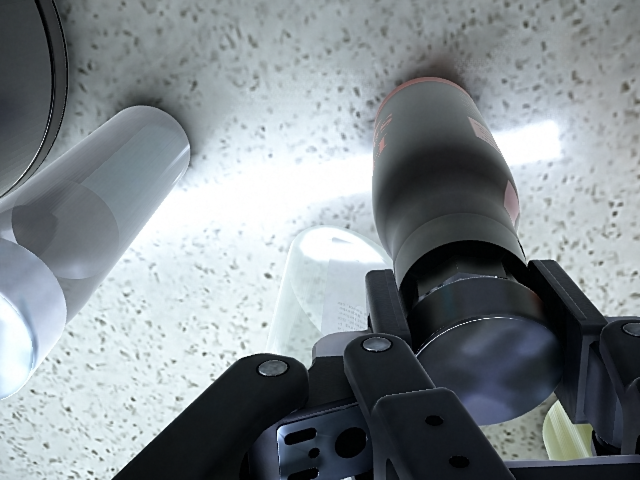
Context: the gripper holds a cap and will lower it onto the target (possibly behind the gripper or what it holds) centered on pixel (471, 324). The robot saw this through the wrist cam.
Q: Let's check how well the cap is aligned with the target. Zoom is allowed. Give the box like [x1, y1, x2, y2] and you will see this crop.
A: [360, 200, 620, 460]
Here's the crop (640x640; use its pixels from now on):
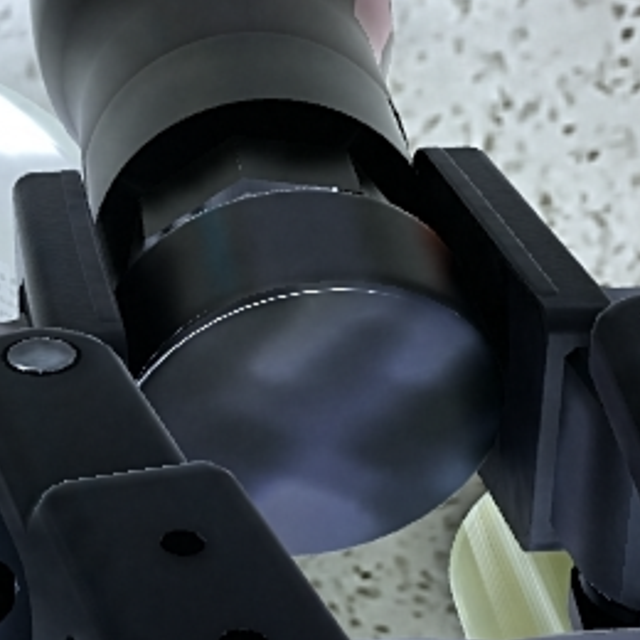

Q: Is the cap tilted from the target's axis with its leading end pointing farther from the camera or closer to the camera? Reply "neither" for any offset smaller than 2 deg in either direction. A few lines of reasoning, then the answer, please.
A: If it were straight, the cap would be seen about 33° from end-on
It's seen about 44° from end-on
Its back end leans 44 - 33 = 11° farther from the camera, so its leading end points closer to the camera
Answer: Closer

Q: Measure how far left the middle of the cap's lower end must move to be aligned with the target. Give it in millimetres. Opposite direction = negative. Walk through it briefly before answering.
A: Leading end at [280, 328], target at [274, 307]
Gap along the axis ≈ 3.9 mm
Pushed straight on, it lands at [275, 305]
Its miss has a component of 1.0 px right
Scale that way ≈ 11.23 px/mm
Offset = 1.0 / 11.23 = 0.1 mm
Answer: 0.1

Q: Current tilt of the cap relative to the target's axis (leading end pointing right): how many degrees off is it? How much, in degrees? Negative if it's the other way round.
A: -3

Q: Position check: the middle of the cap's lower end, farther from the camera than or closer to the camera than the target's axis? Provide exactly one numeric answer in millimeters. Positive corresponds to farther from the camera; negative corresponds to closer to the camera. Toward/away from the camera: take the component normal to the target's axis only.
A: -0.2

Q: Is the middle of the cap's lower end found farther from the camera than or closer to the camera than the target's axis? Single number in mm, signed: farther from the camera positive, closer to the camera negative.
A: -0.2

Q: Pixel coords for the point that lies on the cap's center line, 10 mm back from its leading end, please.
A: [304, 409]

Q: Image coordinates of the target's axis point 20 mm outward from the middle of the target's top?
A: [304, 439]

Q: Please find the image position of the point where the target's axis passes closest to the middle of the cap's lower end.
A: [279, 330]

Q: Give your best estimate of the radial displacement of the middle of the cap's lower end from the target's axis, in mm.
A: 0.2 mm
